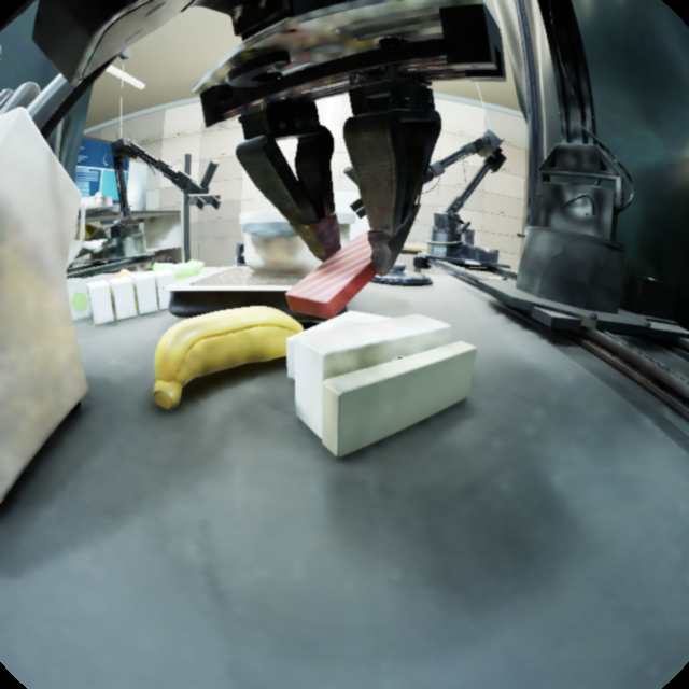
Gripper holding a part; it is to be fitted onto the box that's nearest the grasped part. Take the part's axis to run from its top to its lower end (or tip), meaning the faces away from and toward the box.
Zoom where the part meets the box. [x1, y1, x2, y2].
[280, 200, 430, 350]
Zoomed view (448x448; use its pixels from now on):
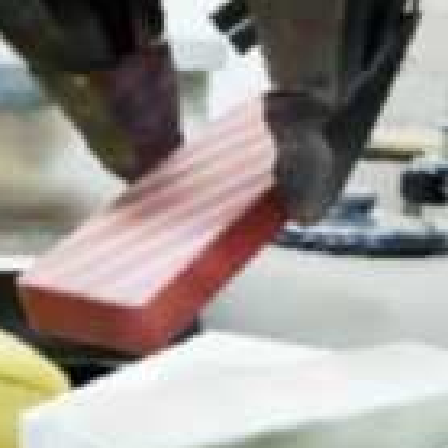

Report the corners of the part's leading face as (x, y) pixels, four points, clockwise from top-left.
(28, 329), (263, 128), (373, 140), (154, 361)

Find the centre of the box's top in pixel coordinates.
(209, 374)

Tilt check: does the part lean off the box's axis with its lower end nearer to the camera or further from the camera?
further

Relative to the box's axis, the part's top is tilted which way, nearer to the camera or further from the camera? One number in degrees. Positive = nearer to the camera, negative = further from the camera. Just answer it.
21.2

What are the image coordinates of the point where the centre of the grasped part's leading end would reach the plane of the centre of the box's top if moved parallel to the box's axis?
(212, 380)

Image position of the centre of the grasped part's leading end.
(219, 222)

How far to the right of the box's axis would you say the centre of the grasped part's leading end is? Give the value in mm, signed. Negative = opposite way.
1

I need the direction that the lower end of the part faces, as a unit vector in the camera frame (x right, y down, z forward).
[0.18, 0.75, 0.64]

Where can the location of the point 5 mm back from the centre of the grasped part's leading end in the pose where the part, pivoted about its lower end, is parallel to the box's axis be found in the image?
(220, 193)

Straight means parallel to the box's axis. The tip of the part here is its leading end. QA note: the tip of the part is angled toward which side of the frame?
Right
